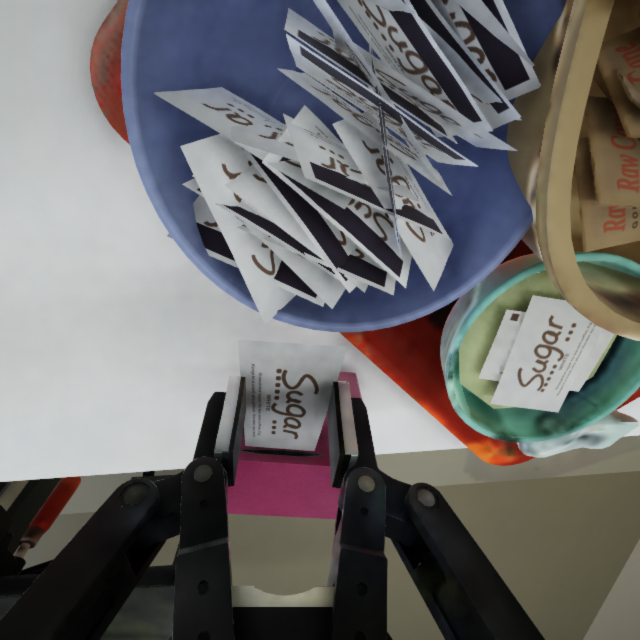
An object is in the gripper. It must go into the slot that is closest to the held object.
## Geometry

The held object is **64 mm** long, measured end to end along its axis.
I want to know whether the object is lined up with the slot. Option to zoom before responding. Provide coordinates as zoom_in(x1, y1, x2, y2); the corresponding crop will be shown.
zoom_in(160, 280, 380, 500)
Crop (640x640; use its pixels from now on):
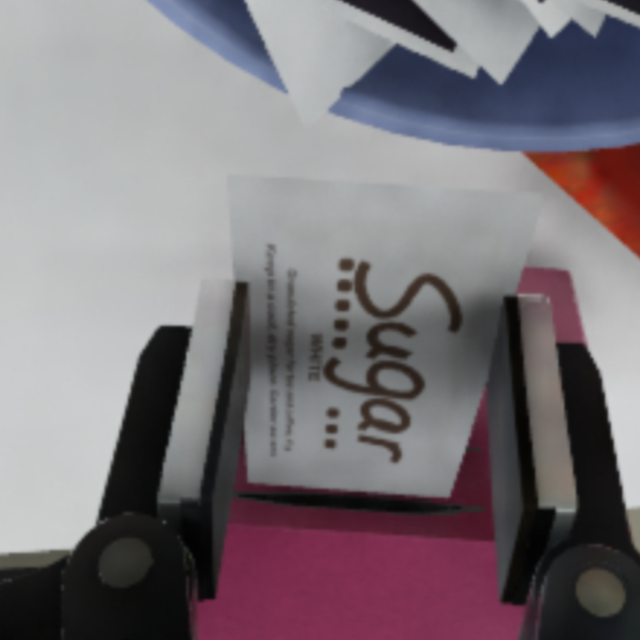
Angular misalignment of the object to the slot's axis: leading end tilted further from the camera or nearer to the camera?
further
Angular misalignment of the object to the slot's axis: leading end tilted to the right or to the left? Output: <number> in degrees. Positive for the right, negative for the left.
-0.7
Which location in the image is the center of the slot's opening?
(351, 502)
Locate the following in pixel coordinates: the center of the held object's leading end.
(349, 490)
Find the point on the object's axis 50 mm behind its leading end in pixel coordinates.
(379, 264)
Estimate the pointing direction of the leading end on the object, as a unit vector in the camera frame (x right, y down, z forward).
[-0.15, 0.83, 0.54]
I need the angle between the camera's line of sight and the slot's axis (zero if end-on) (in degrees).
43.7°
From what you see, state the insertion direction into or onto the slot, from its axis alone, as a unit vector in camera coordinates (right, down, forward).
[-0.13, 0.90, 0.42]
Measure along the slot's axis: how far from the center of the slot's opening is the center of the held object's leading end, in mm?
2.4 mm
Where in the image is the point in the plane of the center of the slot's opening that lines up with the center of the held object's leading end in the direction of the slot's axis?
(348, 501)
